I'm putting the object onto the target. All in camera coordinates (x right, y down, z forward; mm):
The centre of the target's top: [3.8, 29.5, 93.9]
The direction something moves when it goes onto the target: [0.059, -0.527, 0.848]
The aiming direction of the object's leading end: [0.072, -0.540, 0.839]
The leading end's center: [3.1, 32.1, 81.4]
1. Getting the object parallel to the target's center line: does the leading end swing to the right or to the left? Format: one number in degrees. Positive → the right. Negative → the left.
-1
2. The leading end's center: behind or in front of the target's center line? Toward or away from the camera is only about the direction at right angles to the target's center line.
In front
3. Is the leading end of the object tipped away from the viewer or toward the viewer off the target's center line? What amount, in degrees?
Toward, 1°
